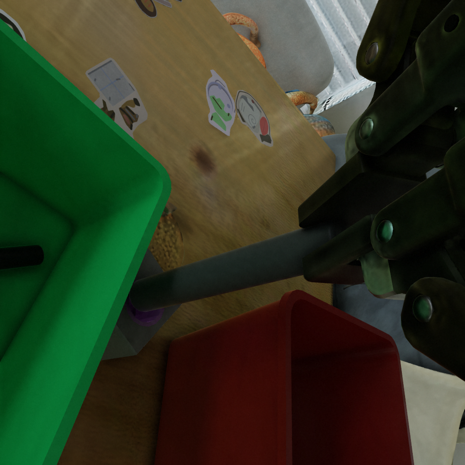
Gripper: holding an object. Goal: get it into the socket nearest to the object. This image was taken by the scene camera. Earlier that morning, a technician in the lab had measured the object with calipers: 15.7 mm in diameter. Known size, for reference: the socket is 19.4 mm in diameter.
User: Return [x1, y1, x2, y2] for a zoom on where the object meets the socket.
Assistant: [110, 220, 260, 370]
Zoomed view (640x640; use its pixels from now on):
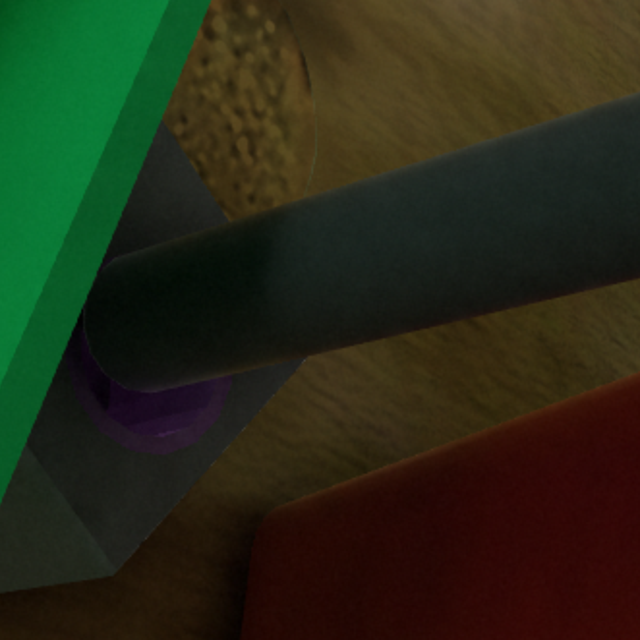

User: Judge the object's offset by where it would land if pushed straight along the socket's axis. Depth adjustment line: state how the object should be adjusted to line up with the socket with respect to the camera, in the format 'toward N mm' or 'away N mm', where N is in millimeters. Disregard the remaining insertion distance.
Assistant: away 3.6 mm

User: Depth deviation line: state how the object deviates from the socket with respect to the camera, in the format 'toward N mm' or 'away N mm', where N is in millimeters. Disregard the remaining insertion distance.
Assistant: toward 3.6 mm

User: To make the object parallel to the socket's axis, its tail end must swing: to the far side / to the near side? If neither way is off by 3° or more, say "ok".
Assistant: ok

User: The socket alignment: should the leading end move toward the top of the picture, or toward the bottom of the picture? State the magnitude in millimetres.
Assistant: Down, 3.5 mm

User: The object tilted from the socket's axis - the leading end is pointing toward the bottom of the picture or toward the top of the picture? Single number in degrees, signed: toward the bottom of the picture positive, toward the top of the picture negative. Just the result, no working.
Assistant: -1
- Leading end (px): (134, 324)
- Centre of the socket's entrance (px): (152, 350)
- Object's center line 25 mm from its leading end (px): (283, 283)
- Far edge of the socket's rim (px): (216, 331)
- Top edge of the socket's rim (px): (130, 268)
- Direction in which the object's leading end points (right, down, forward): [-0.76, 0.27, 0.59]
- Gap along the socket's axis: 2.6 mm
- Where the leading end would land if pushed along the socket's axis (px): (120, 328)
